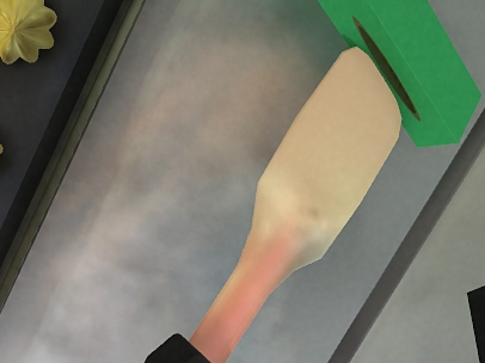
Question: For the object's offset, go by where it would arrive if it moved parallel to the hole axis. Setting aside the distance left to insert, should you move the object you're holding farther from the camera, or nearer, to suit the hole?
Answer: Nearer
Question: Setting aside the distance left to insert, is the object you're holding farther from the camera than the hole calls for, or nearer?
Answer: Farther
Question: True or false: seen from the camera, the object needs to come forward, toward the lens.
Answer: True
